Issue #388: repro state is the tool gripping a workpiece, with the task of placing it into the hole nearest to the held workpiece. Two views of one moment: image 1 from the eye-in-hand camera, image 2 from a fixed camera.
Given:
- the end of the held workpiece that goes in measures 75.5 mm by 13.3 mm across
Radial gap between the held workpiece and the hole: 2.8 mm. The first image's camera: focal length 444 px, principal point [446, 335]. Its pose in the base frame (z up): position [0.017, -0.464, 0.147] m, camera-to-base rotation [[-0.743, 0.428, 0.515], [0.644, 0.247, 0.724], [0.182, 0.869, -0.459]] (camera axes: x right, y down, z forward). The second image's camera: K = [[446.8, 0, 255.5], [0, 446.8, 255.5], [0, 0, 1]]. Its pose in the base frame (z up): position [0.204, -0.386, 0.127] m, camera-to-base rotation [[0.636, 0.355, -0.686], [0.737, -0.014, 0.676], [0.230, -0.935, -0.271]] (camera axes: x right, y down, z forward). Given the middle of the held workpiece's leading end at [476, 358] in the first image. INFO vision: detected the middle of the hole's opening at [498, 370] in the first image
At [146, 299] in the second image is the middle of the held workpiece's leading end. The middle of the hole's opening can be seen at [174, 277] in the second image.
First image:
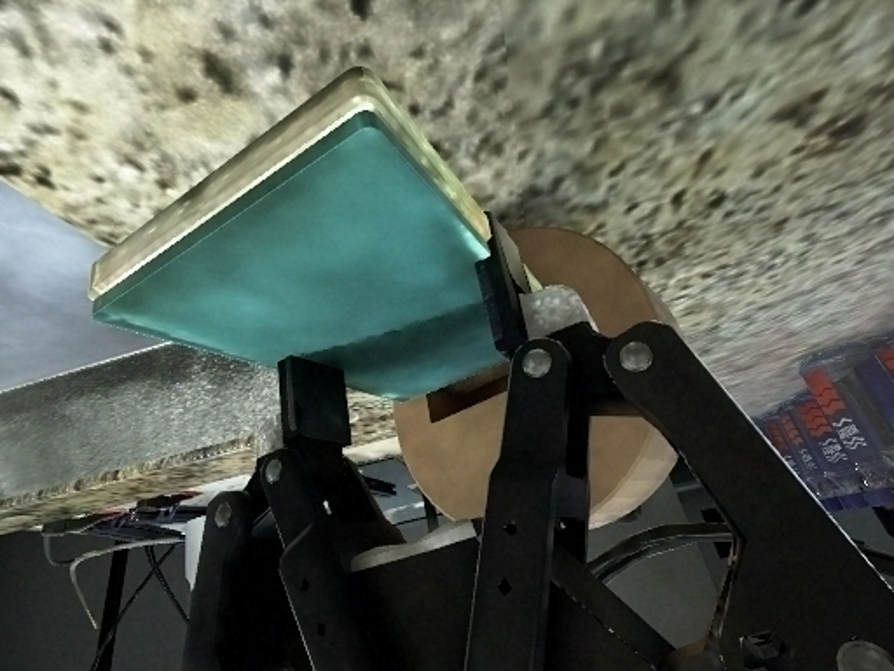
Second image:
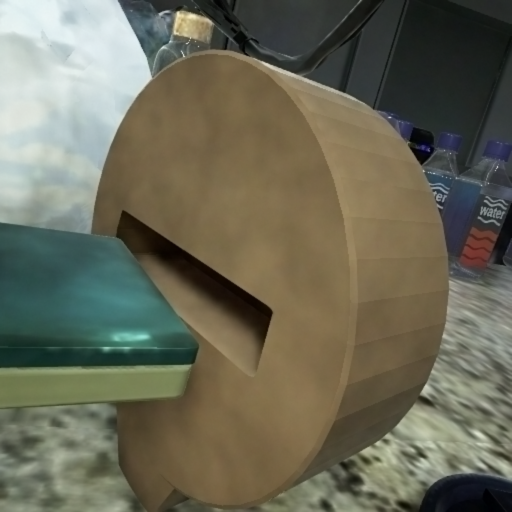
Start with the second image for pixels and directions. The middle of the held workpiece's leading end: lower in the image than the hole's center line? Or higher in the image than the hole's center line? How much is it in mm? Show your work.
Leading end at [146, 299], hole at [174, 277]
Gap along the axis ≈ 9.8 mm
Pushed straight in, it lands at [177, 296]
Its miss has a component of 19.1 px toward the bottom of the picture
Scale that way ≈ 3.42 px/mm
Offset = 19.1 / 3.42 = 5.6 mm
Final answer: Lower, 5.6 mm
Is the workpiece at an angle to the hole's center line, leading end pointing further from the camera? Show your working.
If it were straight, the workpiece would be seen about 61° from end-on
It's seen about 70° from end-on
Its tail end leans 70 - 61 = 9° further from the camera, so its leading end points nearer to the camera
Final answer: No
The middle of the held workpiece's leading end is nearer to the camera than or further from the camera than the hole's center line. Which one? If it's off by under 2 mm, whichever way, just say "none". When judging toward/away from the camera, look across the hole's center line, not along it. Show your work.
The second image: leading end at [146, 299], hole at [174, 277]
The first image: leading end at [476, 358], hole at [498, 370]
Let g be the gap along the axis, d the offset away from the second image's camera, and s the offset downward in the second image
s ≈ 5.6 mm
In the second image it looks 7.8 mm out along the axis: 0.85 g + 0.53 d - 0.01 s = 7.8
In the first image it looks -1.7 mm across the axis (down is positive): -0.9 d - 0.43 s = -1.7
Solving: g = 9.7 mm, d = -0.8 mm
Final answer: none
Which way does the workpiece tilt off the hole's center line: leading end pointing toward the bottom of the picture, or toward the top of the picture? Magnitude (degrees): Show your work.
Leading end at [146, 299]
30 mm back along its center line: [26, 292]
If it were straight, that would be at [29, 309]
The difference has a component of 17.9 px toward the top of the picture
At about 4.25 px/mm, that's 17.9 / 4.25 = 4.2 mm
Its tail end leans asin(4.2 / 30) = 8° that way, so its leading end points toward the bottom of the picture
Final answer: Down, 8°
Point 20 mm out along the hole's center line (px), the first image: [469, 360]
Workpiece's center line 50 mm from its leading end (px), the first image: [408, 321]
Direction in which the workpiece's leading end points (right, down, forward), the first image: [0.47, 0.27, 0.84]
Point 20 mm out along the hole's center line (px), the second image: [109, 281]
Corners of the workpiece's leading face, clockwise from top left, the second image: [119, 236], [204, 346], [189, 400], [112, 272]
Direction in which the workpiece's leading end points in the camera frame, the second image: [0.83, 0.11, 0.54]
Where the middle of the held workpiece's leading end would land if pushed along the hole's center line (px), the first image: [490, 363]
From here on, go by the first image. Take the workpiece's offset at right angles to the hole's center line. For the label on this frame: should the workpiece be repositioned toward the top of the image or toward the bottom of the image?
Bottom
